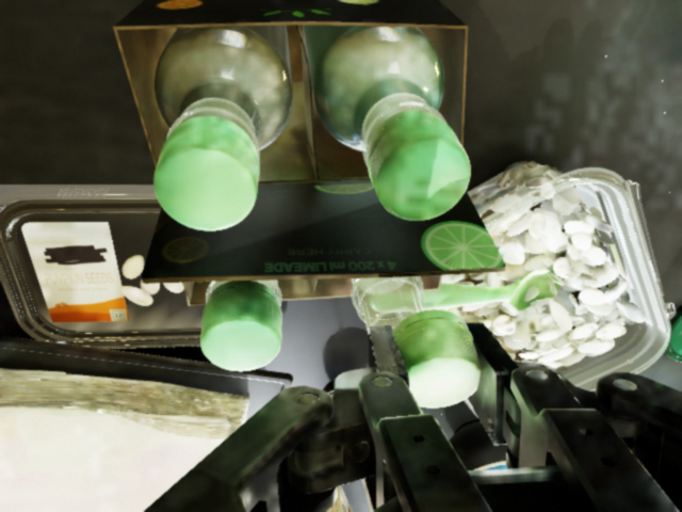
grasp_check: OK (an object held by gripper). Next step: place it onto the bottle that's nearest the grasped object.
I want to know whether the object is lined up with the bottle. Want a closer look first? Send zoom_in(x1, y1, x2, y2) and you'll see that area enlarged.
zoom_in(360, 240, 550, 430)
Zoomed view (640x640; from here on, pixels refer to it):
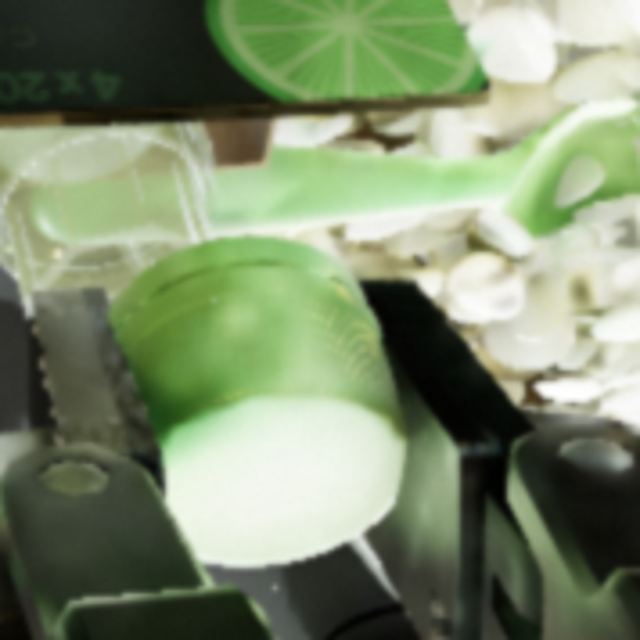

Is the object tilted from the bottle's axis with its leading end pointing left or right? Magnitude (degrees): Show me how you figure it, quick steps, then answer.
Leading end at (232, 330)
10 mm back along its center line: (253, 413)
If it were straight, that would be at (260, 411)
The difference has a component of 7.8 px left
At about 11.27 px/mm, that's 7.8 / 11.27 = 0.7 mm
Its back end leans asin(0.7 / 10) = 4° that way, so its leading end points right
So: right, 4 degrees
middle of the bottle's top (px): (127, 303)
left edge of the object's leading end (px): (103, 361)
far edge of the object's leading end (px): (256, 413)
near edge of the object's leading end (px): (206, 239)
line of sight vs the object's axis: 49 degrees
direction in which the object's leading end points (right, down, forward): [-0.05, -0.62, 0.79]
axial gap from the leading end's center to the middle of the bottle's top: 6.6 mm
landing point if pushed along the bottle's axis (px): (215, 281)
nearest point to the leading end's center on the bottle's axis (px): (141, 353)
